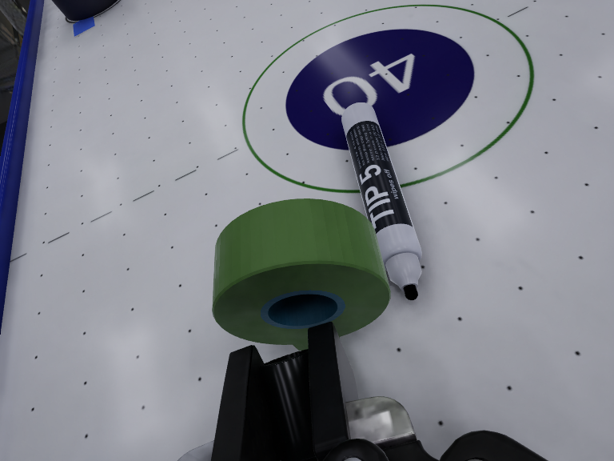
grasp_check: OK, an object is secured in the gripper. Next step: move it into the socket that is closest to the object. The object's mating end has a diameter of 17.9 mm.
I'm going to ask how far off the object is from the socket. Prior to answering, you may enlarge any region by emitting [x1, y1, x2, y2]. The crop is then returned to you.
[160, 201, 420, 461]
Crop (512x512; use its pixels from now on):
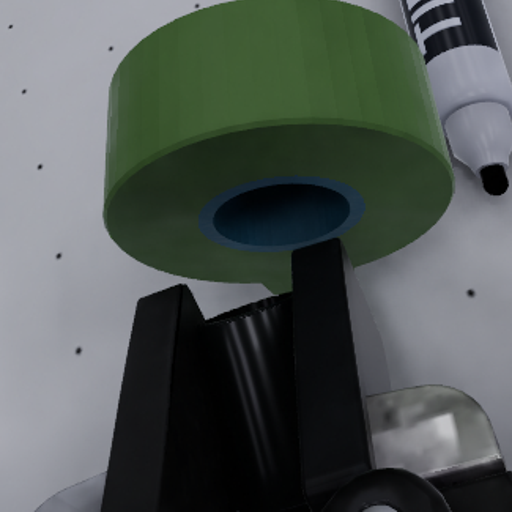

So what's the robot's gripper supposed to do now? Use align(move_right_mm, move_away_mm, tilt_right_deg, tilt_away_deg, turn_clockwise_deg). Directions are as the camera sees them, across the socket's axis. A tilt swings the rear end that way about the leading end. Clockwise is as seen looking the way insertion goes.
align(5.5, 0.1, -12, -25, 0)
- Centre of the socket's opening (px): (282,216)
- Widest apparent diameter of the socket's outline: 138 px
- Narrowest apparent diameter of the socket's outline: 61 px
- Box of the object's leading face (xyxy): [193, 288, 306, 327]
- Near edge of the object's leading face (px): (255,311)
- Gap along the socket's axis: 13.0 mm
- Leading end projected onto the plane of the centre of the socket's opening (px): (244,220)
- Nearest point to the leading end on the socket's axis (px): (290,303)
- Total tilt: 27 degrees
